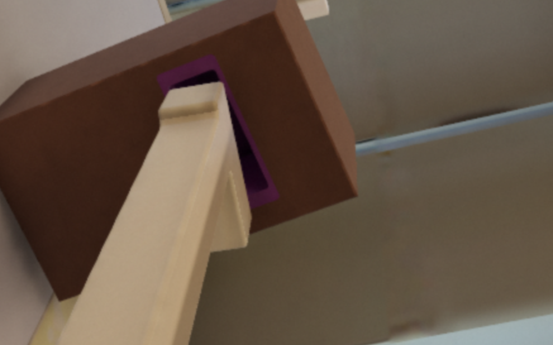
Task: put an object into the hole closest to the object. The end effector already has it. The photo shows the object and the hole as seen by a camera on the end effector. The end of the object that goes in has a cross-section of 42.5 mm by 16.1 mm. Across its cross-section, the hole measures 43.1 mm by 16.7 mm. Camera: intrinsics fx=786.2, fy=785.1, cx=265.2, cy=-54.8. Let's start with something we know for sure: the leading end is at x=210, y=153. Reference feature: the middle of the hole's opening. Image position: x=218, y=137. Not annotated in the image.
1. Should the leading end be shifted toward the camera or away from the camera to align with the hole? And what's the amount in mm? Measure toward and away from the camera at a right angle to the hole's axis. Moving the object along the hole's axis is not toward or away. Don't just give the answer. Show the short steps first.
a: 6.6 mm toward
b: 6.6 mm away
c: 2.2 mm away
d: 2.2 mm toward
Leading end at x=210, y=153, hole at x=218, y=137
Gap along the axis ≈ 24.4 mm
Pushed straight in, it lands at x=222, y=118
Its miss has a component of 19.3 px toward the camera
Scale that way ≈ 2.93 px/mm
Offset = 19.3 / 2.93 = 6.6 mm
Answer: b
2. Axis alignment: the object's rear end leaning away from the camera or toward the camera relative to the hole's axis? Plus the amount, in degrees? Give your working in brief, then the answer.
If it were straight, the object would be seen about 27° from end-on
It's seen about 27° from end-on
Its rear end leans 27 - 27 = 0°
Answer: 0°
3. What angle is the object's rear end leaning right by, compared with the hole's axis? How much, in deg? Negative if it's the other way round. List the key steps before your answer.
Leading end at x=210, y=153
50 mm back along its center line: x=180, y=254
If it were straight, that would be at x=175, y=255
The difference has a component of 4.2 px right
At about 4.49 px/mm, that's 4.2 / 4.49 = 0.9 mm
Its rear end leans asin(0.9 / 50) = 1° that way, so its leading end points left
Answer: 1
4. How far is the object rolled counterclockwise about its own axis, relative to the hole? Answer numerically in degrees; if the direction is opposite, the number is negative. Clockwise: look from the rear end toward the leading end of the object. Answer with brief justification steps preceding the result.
Across its leading end, its midline runs from x=183, y=157 to x=238, y=149
Matched to the hole, that would run from x=185, y=163 to x=236, y=144
So it's rolled about 13° clockwise
Answer: -13
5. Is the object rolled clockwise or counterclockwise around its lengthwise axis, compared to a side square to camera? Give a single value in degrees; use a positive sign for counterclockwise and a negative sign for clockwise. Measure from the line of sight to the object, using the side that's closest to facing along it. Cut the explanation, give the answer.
27
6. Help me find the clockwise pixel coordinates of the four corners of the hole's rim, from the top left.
x=166, y=87, x=214, y=68, x=269, y=187, x=222, y=204
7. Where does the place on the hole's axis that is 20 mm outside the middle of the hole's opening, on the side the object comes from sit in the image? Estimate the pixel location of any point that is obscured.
x=208, y=167
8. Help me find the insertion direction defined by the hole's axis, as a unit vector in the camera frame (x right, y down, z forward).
[0.09, -0.19, 0.98]
